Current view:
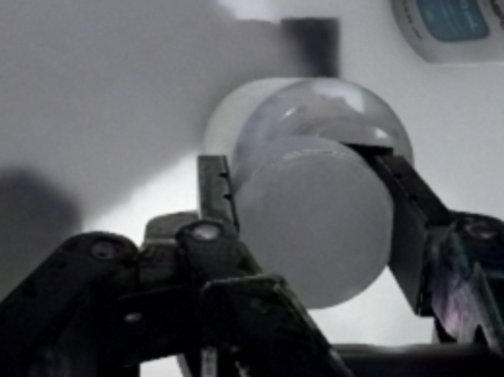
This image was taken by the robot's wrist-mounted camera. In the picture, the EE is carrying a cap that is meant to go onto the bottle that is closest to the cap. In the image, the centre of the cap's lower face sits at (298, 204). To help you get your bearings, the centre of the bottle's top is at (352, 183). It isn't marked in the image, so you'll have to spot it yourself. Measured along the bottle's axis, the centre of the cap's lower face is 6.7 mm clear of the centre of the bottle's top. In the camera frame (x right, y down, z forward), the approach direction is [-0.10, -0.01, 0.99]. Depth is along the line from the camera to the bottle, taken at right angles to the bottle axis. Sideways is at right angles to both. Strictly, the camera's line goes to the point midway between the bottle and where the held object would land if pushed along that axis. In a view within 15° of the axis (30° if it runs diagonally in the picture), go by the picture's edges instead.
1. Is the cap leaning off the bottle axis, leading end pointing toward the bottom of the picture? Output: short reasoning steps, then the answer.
Leading end at (298, 204)
10 mm back along its center line: (306, 221)
If it were straight, that would be at (310, 212)
The difference has a component of 9.6 px toward the bottom of the picture
At about 4.23 px/mm, that's 9.6 / 4.23 = 2.3 mm
Its rear end leans asin(2.3 / 10) = 13° that way, so its leading end points toward the top of the picture
Final answer: No
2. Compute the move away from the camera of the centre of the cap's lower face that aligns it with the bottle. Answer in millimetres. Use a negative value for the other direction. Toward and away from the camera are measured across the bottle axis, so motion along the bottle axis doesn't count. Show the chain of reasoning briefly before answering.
Leading end at (298, 204), bottle at (352, 183)
Gap along the axis ≈ 6.7 mm
Pushed straight on, it lands at (291, 199)
Its miss has a component of 45.4 px nearer to the camera
Scale that way ≈ 3.7 px/mm
Offset = 45.4 / 3.7 = 12.3 mm
Final answer: 12.3
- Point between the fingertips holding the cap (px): (296, 191)
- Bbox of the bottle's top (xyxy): [292, 122, 410, 244]
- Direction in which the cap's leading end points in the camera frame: [-0.02, -0.23, 0.97]
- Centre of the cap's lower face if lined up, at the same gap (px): (361, 187)
